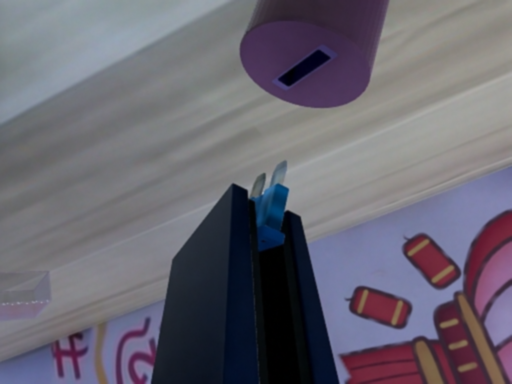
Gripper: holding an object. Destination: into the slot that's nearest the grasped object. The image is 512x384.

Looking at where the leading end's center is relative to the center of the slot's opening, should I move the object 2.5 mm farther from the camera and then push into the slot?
Not yet. Tilt the object's tail end 2 degrees farther from the camera, pivoting on its leading end. Turn it 3 degrees clockwise, as seen from its tail end. Then make that move, and guide it straight in.
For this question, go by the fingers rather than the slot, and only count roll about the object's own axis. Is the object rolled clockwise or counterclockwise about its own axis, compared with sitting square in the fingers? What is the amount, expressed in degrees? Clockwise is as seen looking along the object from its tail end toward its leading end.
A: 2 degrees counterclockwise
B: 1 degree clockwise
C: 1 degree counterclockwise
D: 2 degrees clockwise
A
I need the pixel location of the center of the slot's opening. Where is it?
(302, 69)
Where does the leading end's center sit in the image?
(271, 169)
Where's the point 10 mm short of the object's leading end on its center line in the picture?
(260, 209)
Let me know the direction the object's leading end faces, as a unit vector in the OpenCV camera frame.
[0.25, -0.88, 0.41]
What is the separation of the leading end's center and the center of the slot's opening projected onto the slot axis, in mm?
30.0
